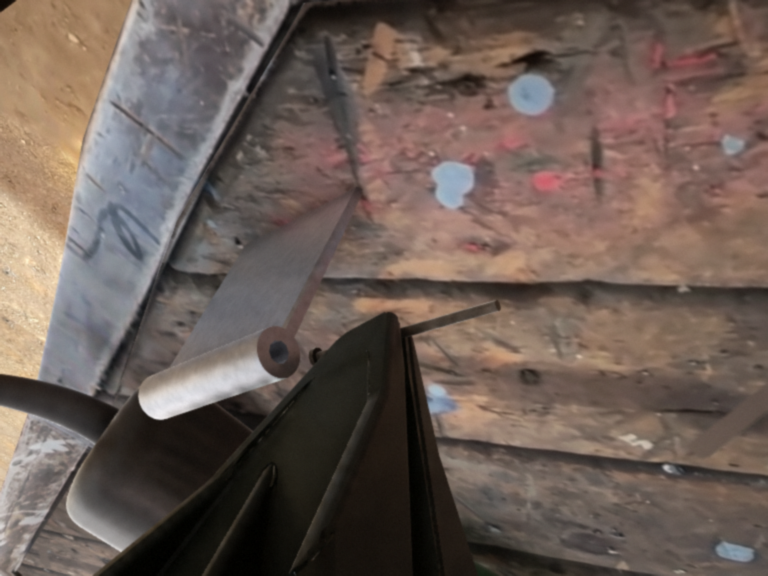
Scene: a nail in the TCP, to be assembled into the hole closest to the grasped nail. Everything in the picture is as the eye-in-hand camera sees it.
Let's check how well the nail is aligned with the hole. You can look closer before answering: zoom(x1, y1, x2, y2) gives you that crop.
zoom(250, 270, 450, 470)
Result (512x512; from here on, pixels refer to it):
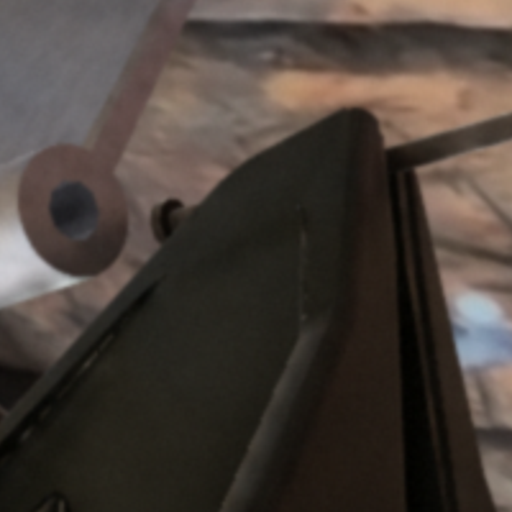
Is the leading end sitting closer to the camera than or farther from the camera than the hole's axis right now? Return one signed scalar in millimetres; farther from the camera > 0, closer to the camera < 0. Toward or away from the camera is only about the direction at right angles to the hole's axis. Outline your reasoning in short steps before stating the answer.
Leading end at [166, 225], hole at [74, 210]
Gap along the axis ≈ 4.0 mm
Pushed straight in, it lands at [134, 236]
Its miss has a component of 48.2 px farther from the camera
Scale that way ≈ 9.85 px/mm
Offset = 48.2 / 9.85 = 4.9 mm
=> 4.9
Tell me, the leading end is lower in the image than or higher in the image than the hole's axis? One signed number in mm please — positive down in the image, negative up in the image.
3.6
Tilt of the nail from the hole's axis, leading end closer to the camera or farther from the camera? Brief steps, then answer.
Leading end at [166, 225]
30 mm back along its center line: [489, 132]
If it were straight, that would be at [441, 129]
The difference has a component of 50.1 px farther from the camera
At about 9.28 px/mm, that's 50.1 / 9.28 = 5.4 mm
Its rear end leans asin(5.4 / 30) = 10° that way, so its leading end points closer to the camera
=> Closer
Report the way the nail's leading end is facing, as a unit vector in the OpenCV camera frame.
[-0.80, 0.26, 0.53]
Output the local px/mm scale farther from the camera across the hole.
10.1
